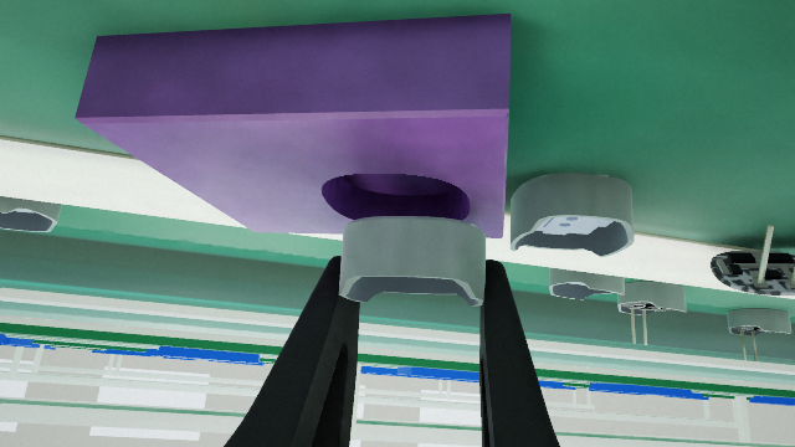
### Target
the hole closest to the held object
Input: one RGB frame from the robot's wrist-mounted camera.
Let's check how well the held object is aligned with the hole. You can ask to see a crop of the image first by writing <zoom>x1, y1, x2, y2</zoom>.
<zoom>210, 30, 590, 410</zoom>
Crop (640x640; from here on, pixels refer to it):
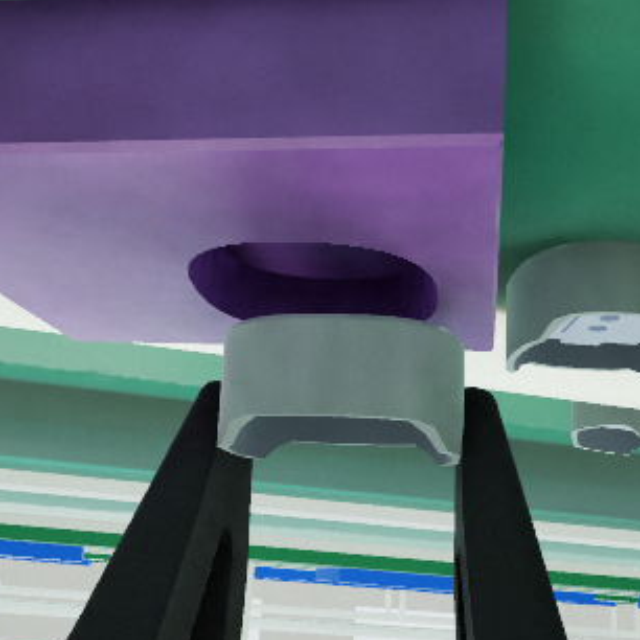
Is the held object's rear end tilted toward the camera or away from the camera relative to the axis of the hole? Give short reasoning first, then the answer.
If it were straight, the held object would be seen about 75° from end-on
It's seen about 78° from end-on
Its rear end leans 78 - 75 = 3° away from the camera, so its leading end points toward the camera
So: away
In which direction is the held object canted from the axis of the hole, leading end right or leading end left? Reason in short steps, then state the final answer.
Leading end at (346, 344)
10 mm back along its center line: (342, 436)
If it were straight, that would be at (340, 435)
The difference has a component of 2.8 px right
At about 9.51 px/mm, that's 2.8 / 9.51 = 0.3 mm
Its rear end leans asin(0.3 / 10) = 2° that way, so its leading end points left
So: left
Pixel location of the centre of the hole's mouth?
(315, 294)
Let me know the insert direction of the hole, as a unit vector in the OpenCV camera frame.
[0.07, -0.96, 0.28]
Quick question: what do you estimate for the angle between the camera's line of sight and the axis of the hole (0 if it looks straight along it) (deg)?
72 deg
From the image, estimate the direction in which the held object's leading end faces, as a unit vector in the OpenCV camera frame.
[0.05, -0.97, 0.22]
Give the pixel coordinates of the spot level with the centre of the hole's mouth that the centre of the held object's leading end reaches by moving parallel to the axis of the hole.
(349, 301)
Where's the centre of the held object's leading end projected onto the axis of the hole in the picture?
(311, 337)
